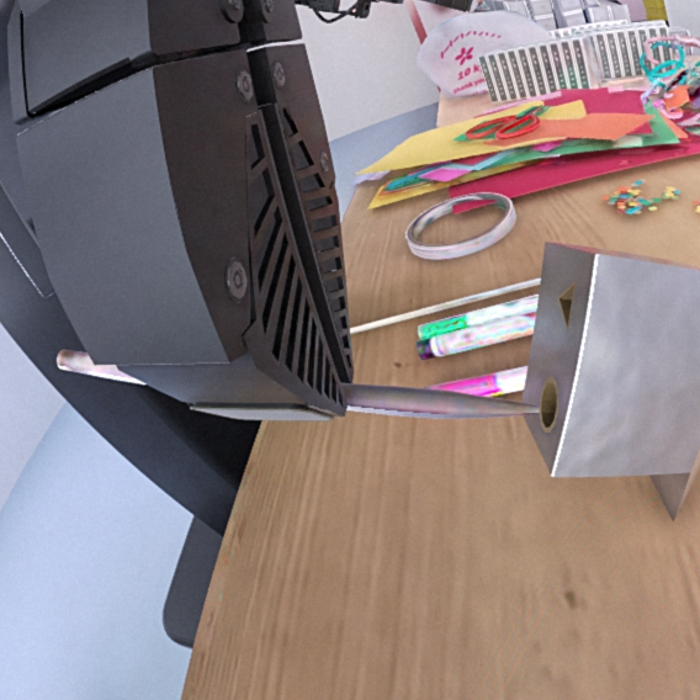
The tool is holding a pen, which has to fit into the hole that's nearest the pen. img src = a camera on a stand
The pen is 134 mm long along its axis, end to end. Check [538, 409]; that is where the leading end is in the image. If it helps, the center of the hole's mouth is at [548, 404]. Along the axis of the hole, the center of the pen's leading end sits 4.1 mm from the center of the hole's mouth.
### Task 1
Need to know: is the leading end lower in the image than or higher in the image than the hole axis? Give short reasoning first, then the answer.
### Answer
Leading end at [538, 409], hole at [548, 404]
Gap along the axis ≈ 4.1 mm
Pushed straight in, it lands at [554, 410]
Its miss has a component of 5.8 px down in the image
Scale that way ≈ 4.06 px/mm
Offset = 5.8 / 4.06 = 1.4 mm
Final answer: Lower
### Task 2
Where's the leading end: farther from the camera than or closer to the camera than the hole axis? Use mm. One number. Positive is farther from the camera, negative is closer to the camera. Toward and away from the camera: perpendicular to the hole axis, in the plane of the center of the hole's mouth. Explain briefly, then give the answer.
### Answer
Leading end at [538, 409], hole at [548, 404]
Gap along the axis ≈ 4.1 mm
Pushed straight in, it lands at [554, 410]
Its miss has a component of 6.0 px closer to the camera
Scale that way ≈ 1.34 px/mm
Offset = 6.0 / 1.34 = 4.5 mm
Final answer: -4.5
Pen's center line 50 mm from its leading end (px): [328, 394]
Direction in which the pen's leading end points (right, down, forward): [1.00, 0.08, -0.03]
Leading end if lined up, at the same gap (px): [533, 403]
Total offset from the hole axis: 4.7 mm
